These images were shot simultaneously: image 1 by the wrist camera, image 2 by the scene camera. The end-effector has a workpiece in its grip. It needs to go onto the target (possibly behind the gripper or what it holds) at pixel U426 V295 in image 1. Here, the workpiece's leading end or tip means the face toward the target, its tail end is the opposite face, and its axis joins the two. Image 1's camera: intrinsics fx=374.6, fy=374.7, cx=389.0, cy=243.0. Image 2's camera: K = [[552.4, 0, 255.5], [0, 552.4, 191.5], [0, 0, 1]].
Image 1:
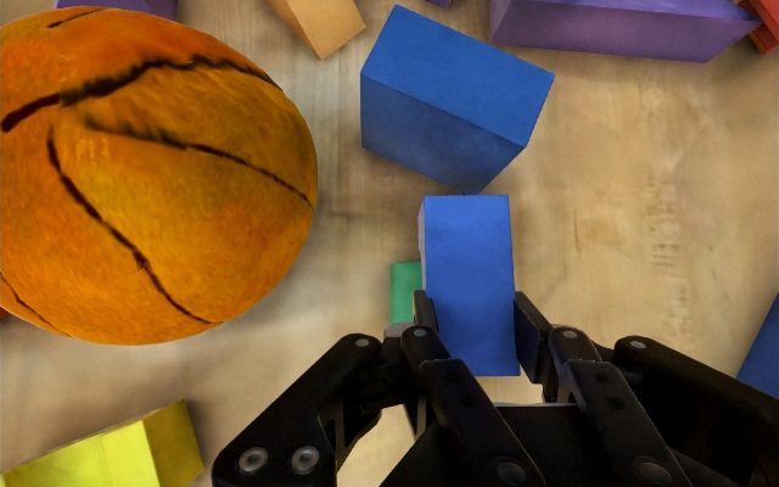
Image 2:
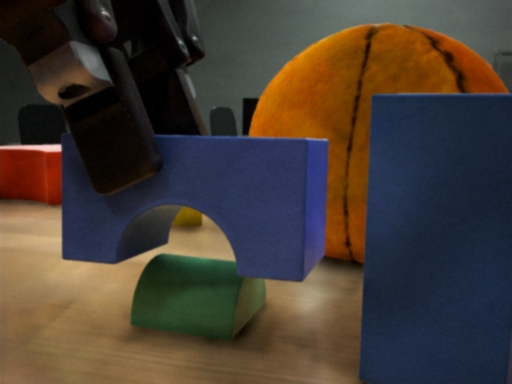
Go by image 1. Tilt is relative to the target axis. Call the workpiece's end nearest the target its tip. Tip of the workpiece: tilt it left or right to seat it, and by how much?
Left by 4°

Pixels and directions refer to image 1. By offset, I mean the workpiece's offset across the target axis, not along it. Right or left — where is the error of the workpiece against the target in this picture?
Right

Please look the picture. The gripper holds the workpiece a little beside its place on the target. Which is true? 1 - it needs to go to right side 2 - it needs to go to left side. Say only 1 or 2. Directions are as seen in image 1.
2

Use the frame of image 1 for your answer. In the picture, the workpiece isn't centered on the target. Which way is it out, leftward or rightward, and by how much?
Rightward, 14.2 mm

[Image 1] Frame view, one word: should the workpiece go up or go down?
down
